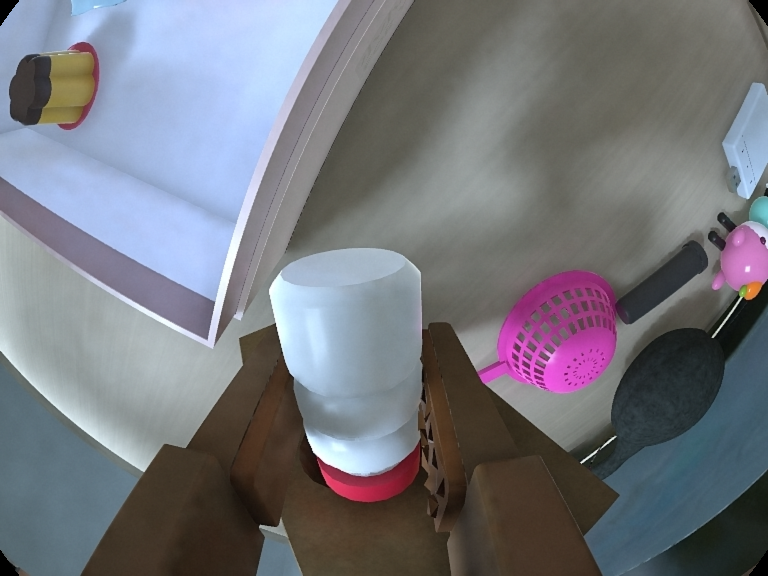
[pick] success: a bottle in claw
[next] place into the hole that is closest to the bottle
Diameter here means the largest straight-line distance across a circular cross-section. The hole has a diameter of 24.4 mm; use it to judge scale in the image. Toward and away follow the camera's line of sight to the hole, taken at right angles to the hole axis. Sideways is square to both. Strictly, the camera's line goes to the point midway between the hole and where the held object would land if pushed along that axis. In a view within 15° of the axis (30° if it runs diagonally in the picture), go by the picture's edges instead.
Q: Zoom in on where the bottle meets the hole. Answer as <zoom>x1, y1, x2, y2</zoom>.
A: <zoom>140, 106, 610, 576</zoom>
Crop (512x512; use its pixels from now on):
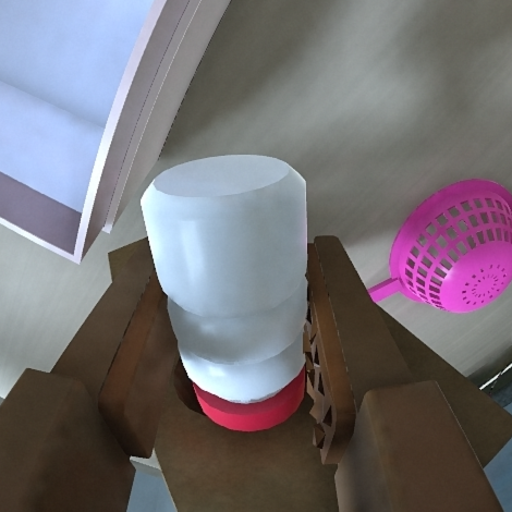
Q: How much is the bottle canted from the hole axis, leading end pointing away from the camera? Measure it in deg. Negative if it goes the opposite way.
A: -4
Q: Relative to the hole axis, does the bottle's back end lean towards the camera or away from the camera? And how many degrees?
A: away, 4 degrees
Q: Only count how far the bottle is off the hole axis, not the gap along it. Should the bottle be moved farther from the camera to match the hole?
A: Yes
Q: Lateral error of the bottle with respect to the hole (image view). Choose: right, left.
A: Right
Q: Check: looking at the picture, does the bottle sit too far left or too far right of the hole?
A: Too far right
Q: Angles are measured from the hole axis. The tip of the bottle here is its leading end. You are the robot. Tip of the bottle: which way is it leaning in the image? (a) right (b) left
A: b
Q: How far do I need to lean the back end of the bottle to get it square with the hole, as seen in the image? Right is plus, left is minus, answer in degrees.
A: -8°
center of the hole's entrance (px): x=225, y=369
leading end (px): x=251, y=389
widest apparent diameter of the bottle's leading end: 107 px
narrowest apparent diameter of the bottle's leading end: 80 px
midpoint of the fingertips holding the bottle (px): x=241, y=270
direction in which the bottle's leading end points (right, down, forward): [0.07, 0.93, 0.36]
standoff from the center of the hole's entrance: 4.2 mm
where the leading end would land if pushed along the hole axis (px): x=255, y=399
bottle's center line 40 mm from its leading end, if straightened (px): x=186, y=221
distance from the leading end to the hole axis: 11.0 mm
